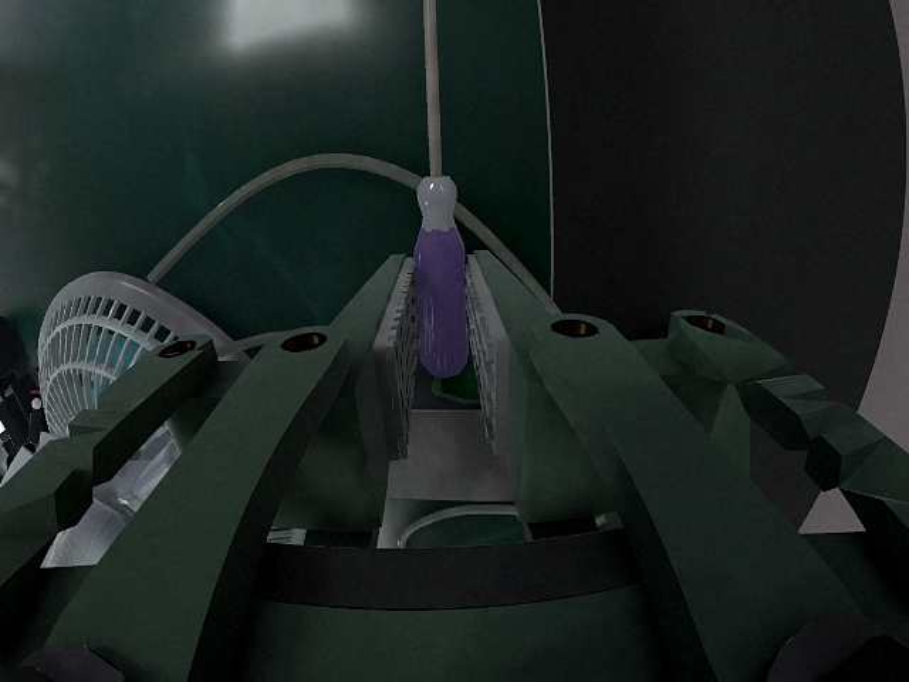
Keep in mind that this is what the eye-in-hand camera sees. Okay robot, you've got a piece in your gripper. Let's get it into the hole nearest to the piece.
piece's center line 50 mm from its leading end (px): (438, 218)
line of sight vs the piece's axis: 58 deg
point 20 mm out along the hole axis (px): (469, 322)
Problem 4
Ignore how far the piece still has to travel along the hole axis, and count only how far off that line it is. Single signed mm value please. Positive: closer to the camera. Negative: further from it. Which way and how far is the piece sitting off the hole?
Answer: -9
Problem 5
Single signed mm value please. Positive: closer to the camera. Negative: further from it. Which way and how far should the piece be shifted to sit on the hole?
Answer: 9
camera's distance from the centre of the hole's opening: 12.8 cm
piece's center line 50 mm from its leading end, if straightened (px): (435, 216)
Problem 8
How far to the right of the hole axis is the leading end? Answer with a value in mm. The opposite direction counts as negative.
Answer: -8
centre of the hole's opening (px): (472, 382)
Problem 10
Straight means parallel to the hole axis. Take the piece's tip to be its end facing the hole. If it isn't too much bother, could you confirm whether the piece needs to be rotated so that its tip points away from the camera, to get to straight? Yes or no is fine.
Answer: No
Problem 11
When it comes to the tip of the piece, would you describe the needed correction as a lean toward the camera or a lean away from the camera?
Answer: Toward
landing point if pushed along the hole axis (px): (445, 371)
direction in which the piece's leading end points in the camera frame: [0.03, 0.88, 0.48]
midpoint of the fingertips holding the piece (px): (441, 291)
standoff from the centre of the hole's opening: 1 mm
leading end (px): (445, 369)
